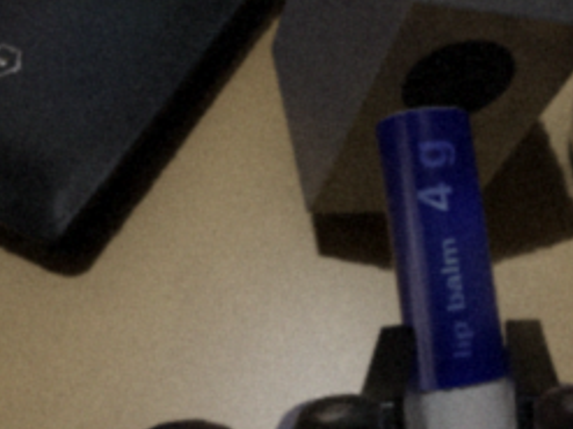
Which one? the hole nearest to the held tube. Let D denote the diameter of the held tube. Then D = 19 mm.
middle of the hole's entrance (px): [458, 82]
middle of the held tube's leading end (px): [421, 119]
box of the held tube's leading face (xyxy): [374, 105, 468, 133]
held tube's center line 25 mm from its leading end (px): [439, 243]
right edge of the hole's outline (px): [515, 63]
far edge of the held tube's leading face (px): [429, 130]
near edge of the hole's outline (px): [448, 44]
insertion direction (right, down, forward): [-0.28, -0.85, 0.44]
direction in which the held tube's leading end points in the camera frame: [-0.15, -0.98, 0.11]
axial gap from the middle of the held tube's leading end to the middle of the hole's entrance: 9 mm
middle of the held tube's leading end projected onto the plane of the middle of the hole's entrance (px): [410, 84]

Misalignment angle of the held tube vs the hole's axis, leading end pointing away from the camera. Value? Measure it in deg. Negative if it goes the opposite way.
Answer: -20

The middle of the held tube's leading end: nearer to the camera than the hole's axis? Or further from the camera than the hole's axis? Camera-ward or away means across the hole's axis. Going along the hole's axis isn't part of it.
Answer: nearer

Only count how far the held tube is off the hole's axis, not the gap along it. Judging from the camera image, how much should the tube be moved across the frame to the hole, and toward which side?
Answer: 10 mm toward the right

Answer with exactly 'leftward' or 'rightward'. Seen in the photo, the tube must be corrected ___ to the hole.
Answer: rightward

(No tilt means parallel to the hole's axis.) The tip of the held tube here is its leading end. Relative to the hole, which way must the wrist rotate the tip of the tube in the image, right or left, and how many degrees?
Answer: Left, 10 degrees
